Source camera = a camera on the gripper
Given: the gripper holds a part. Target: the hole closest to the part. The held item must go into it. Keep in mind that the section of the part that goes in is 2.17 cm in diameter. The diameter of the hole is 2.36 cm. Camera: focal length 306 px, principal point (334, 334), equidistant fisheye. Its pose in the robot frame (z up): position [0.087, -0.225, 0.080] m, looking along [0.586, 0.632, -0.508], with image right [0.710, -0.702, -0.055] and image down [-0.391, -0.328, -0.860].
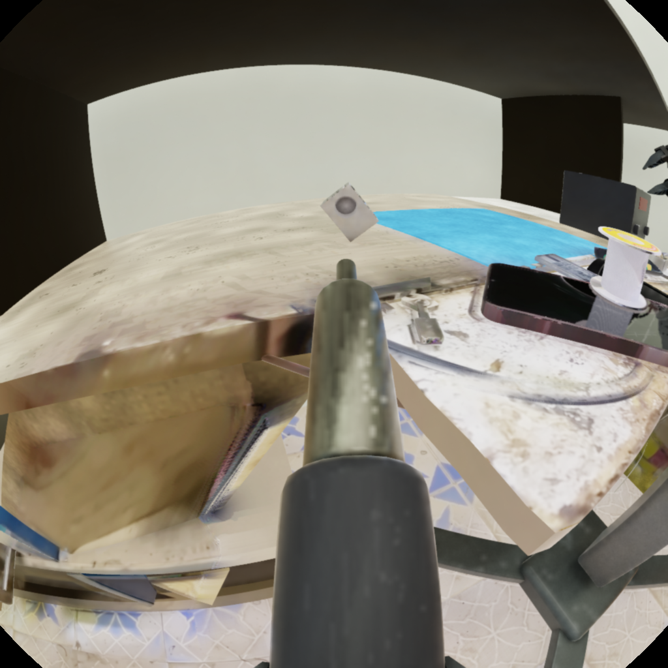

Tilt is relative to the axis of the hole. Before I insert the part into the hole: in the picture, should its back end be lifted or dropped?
Lifted
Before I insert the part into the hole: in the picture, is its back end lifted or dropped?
Dropped
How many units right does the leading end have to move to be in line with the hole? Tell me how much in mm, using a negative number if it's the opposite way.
-0.3
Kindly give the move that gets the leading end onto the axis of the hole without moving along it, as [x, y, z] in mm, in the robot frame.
[-0.2, 0.2, 0.1]
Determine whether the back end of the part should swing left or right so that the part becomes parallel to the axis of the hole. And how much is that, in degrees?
2° left
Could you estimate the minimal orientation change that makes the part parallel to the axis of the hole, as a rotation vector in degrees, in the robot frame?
[-8, 8, -1]
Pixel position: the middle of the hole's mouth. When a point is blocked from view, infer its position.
(345, 207)
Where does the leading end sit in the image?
(346, 266)
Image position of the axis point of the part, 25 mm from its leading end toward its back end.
(347, 303)
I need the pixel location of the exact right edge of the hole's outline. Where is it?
(357, 207)
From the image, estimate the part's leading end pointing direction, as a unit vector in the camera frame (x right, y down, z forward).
[0.01, -0.67, 0.74]
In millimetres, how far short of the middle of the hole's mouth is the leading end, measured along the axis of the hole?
Hard to tell from nearly end-on: probably 181 to 214 mm. A side view would settle it.
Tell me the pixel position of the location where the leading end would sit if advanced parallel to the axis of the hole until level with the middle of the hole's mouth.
(346, 207)
